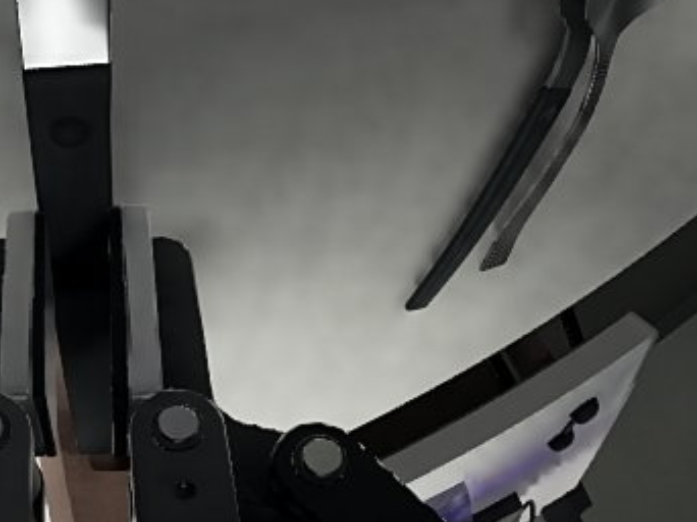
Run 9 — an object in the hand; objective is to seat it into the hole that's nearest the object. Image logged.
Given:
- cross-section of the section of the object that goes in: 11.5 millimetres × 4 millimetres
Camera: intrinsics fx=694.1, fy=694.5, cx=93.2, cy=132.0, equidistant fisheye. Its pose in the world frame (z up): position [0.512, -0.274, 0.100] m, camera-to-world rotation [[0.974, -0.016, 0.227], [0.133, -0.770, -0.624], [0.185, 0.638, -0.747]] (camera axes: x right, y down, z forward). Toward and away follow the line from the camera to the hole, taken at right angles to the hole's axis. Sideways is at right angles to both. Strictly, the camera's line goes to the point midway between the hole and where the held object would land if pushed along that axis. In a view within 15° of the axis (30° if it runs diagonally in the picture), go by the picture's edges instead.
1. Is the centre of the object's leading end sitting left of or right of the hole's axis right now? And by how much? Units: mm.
left, 6.0 mm
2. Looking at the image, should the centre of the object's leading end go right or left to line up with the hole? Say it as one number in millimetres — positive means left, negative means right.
-6.0
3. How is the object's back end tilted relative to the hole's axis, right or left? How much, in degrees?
left, 11°
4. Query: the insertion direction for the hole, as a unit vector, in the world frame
[-0.02, -1.00, 0.00]
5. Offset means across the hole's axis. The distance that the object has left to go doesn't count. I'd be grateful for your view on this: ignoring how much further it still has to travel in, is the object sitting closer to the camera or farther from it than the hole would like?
closer
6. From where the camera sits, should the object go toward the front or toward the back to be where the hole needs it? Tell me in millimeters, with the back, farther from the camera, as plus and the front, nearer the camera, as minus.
+3.1 mm
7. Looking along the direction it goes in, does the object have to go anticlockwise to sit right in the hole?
Yes
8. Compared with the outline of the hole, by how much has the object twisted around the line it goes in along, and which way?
Clockwise, 7°.
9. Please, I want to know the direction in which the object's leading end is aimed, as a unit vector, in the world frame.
[0.16, -0.98, 0.10]
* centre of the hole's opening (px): (120, 454)
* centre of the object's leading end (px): (97, 451)
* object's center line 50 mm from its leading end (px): (88, 334)
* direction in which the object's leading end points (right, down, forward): [0.04, 0.82, 0.58]
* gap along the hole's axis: 3.1 mm
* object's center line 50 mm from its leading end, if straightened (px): (135, 348)
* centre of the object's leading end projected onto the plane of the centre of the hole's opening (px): (95, 456)
